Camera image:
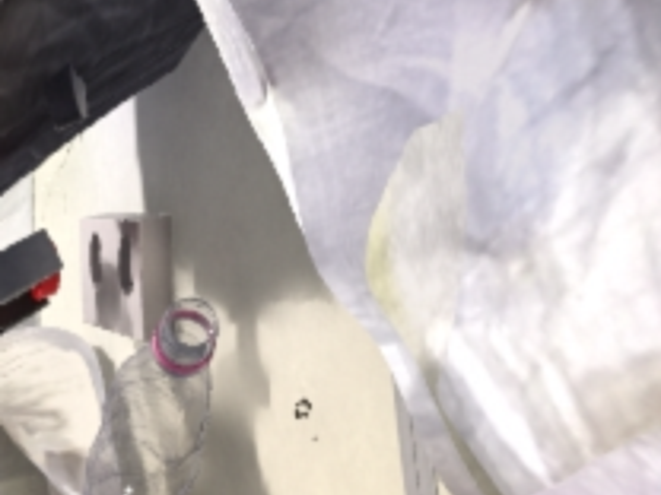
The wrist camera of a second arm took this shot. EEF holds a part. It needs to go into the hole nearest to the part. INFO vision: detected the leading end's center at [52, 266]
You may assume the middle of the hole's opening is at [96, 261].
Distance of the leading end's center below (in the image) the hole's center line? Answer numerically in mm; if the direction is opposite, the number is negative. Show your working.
Leading end at [52, 266], hole at [96, 261]
Gap along the axis ≈ 26.4 mm
Pushed straight in, it lands at [95, 257]
Its miss has a component of 3.4 px up in the image
Scale that way ≈ 1.85 px/mm
Offset = 3.4 / 1.85 = 1.8 mm
Answer: -1.8

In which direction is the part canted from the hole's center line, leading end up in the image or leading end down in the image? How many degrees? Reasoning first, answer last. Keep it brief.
Leading end at [52, 266]
10 mm back along its center line: [37, 270]
If it were straight, that would be at [36, 270]
The difference has a component of 0.9 px down in the image
At about 1.9 px/mm, that's 0.9 / 1.9 = 0.5 mm
Its back end leans asin(0.5 / 10) = 3° that way, so its leading end points up in the image
Answer: 3 degrees up
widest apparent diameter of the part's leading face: 57 px
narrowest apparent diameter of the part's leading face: 16 px
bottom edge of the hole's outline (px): [97, 290]
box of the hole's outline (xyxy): [89, 232, 102, 289]
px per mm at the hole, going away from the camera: 0.4
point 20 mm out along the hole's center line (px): [63, 267]
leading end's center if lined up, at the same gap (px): [53, 270]
